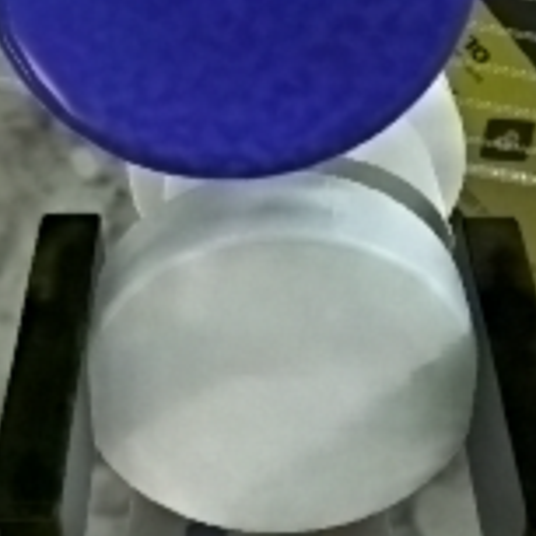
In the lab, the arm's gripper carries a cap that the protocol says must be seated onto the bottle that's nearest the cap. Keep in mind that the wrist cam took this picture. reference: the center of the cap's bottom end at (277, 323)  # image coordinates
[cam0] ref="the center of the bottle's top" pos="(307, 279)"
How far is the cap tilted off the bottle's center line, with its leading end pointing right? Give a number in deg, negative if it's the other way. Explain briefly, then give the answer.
Leading end at (277, 323)
10 mm back along its center line: (280, 387)
If it were straight, that would be at (281, 387)
The difference has a component of 1.0 px left
At about 8.6 px/mm, that's 1.0 / 8.6 = 0.1 mm
Its tail end leans asin(0.1 / 10) = 1° that way, so its leading end points right
Answer: 1

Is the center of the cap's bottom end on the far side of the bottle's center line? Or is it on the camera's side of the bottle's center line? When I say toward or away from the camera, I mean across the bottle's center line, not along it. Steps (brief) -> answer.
Leading end at (277, 323), bottle at (307, 279)
Gap along the axis ≈ 11.2 mm
Pushed straight on, it lands at (273, 261)
Its miss has a component of 20.9 px towards the camera
Scale that way ≈ 5.84 px/mm
Offset = 20.9 / 5.84 = 3.6 mm
Answer: Camera's side

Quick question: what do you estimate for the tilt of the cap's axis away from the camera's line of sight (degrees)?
44

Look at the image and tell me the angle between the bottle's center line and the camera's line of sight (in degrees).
42
